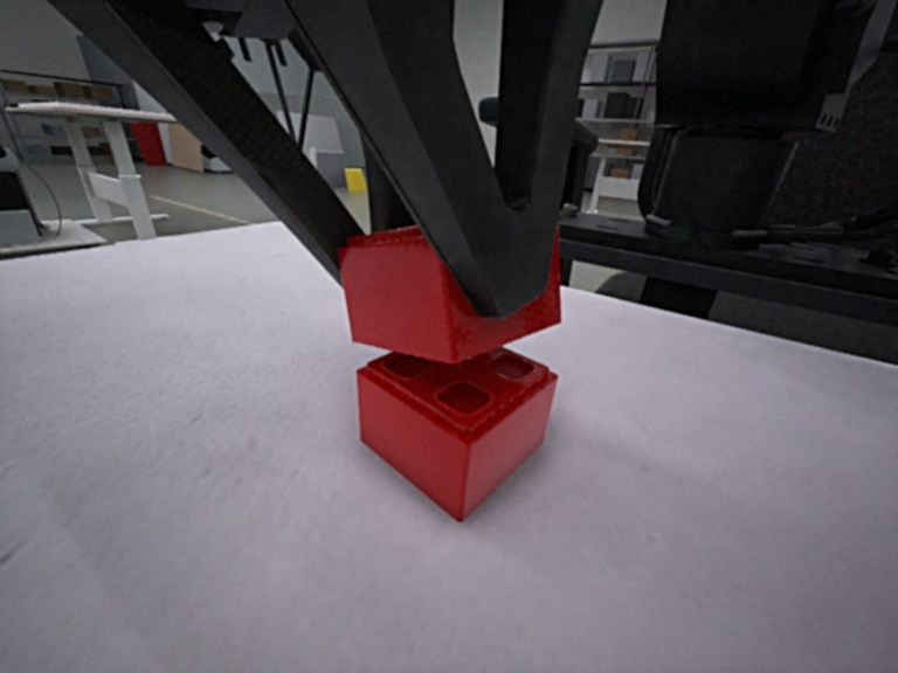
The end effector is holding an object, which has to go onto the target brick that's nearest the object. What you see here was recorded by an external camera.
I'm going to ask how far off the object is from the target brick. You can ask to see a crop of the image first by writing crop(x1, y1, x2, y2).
crop(290, 180, 620, 510)
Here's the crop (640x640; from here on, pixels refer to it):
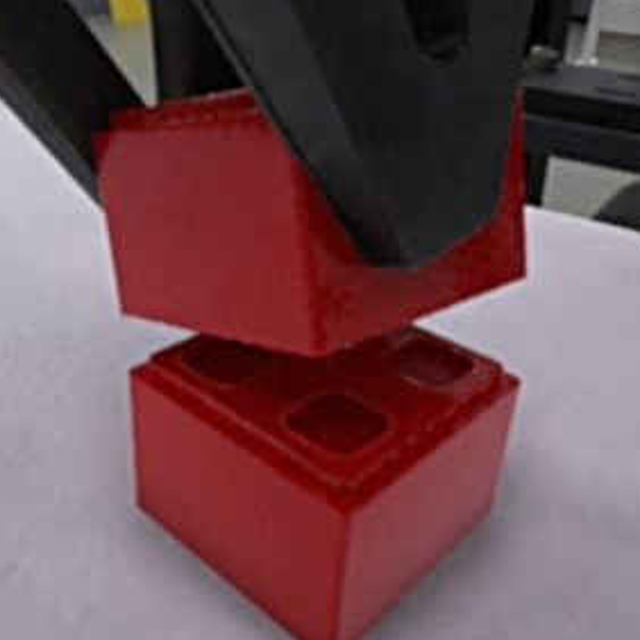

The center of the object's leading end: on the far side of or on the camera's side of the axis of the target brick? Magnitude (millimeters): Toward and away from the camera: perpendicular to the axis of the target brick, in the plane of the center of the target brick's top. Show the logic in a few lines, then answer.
Lower end at (321, 296), target brick at (329, 359)
Gap along the axis ≈ 6.7 mm
Pushed straight on, it lands at (317, 350)
Its miss has a component of 7.8 px away from the camera
Scale that way ≈ 4.76 px/mm
Offset = 7.8 / 4.76 = 1.6 mm
So: 1.6 mm to the far side

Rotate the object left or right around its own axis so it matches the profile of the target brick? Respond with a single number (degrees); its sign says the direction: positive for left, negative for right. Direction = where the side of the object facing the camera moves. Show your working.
Across its lower end, its midline runs from (200, 334) to (413, 267)
Matched to the target brick, that would run from (208, 335) to (406, 267)
So it's rolled about 4° left
So: -4

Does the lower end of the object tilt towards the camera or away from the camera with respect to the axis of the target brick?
Towards

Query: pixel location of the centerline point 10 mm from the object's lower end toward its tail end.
(311, 202)

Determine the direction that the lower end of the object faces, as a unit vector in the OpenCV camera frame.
[0.10, 0.97, 0.23]

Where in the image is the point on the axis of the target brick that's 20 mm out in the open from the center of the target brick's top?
(344, 181)

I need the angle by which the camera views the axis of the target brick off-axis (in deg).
58

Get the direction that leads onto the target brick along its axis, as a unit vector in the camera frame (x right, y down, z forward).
[-0.06, 0.89, 0.46]

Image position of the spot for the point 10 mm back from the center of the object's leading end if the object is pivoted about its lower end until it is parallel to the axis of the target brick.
(327, 207)

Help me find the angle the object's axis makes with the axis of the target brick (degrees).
17
